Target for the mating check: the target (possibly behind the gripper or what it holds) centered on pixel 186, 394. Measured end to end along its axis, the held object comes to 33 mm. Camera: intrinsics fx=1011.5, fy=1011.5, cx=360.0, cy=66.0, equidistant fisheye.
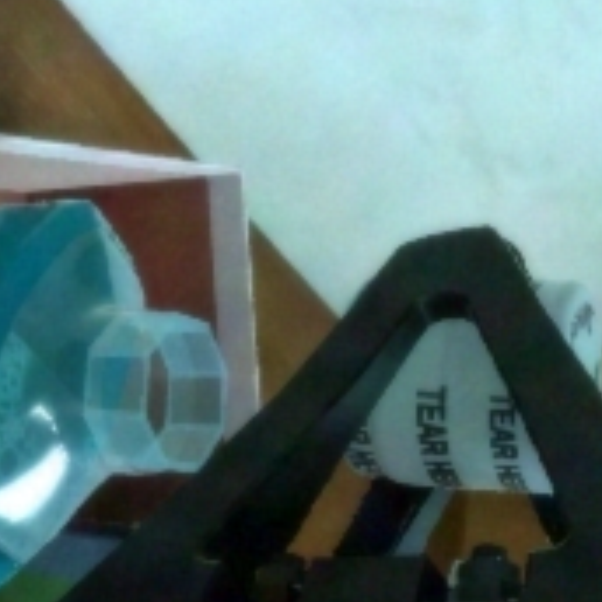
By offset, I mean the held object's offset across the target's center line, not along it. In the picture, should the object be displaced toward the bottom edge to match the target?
Yes

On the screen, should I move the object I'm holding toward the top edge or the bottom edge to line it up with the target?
bottom

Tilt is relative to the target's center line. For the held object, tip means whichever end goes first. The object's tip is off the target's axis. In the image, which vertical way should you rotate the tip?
Down

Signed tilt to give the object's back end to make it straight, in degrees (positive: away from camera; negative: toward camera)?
+3°

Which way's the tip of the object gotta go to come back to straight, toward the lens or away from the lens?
Toward

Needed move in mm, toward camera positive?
7.7 mm

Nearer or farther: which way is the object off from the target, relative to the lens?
Farther

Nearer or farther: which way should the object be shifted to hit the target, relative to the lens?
Nearer
